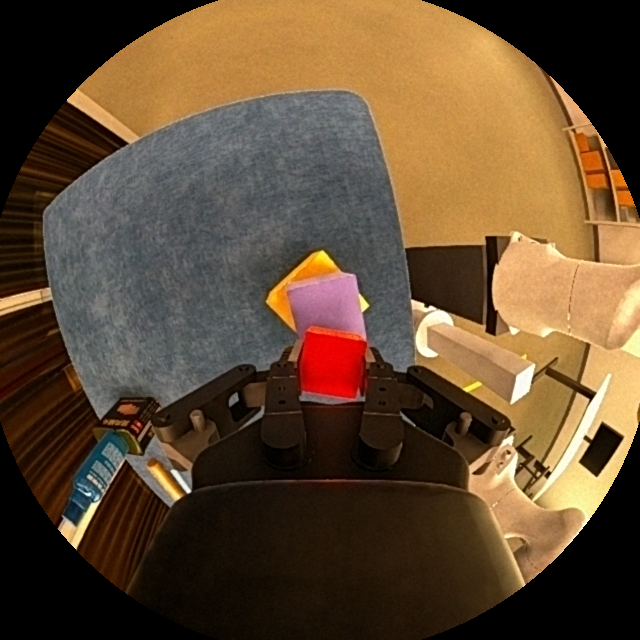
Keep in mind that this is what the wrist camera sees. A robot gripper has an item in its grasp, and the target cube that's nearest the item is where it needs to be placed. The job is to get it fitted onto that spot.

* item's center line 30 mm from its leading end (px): (331, 365)
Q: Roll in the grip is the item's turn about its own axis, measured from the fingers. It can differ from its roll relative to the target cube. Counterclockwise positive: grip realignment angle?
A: +9°
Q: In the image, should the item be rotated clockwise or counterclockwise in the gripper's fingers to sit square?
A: counterclockwise
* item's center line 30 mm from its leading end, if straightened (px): (341, 374)
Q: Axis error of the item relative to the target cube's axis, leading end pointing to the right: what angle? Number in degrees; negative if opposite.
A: 11
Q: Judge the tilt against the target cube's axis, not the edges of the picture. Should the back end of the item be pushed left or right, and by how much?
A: Right, 11°
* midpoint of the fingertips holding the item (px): (331, 356)
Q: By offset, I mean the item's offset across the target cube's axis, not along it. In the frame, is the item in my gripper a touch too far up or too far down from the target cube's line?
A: down
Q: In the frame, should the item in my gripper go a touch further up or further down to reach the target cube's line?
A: up
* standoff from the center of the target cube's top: 9.9 mm
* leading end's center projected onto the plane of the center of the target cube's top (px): (328, 349)
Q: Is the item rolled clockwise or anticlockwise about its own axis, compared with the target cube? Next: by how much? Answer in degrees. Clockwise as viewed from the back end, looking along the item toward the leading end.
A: clockwise, 22°
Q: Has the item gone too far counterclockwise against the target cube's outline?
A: No
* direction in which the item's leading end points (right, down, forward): [0.05, -0.05, 1.00]
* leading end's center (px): (331, 354)
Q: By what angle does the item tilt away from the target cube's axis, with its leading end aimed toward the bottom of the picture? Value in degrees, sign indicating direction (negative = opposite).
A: 11
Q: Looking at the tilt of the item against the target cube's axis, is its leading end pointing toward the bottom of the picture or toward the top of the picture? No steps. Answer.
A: down
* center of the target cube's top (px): (328, 316)
